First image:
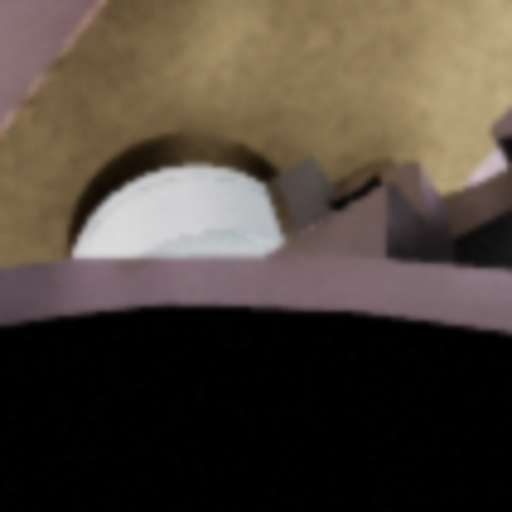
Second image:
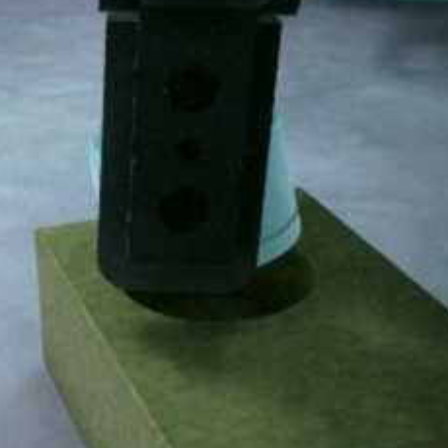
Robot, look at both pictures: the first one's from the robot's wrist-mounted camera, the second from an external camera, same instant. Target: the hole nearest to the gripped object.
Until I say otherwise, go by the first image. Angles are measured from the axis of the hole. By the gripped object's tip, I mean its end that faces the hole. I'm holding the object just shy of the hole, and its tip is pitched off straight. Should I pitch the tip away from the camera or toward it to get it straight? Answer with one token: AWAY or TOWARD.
AWAY
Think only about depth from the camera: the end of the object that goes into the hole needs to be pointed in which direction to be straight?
Away from the camera
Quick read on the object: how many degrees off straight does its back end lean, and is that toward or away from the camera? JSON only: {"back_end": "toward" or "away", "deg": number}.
{"back_end": "away", "deg": 10}
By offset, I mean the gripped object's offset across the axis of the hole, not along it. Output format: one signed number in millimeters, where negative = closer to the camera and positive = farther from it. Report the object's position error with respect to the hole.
2.1
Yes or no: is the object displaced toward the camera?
No
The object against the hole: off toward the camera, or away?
away
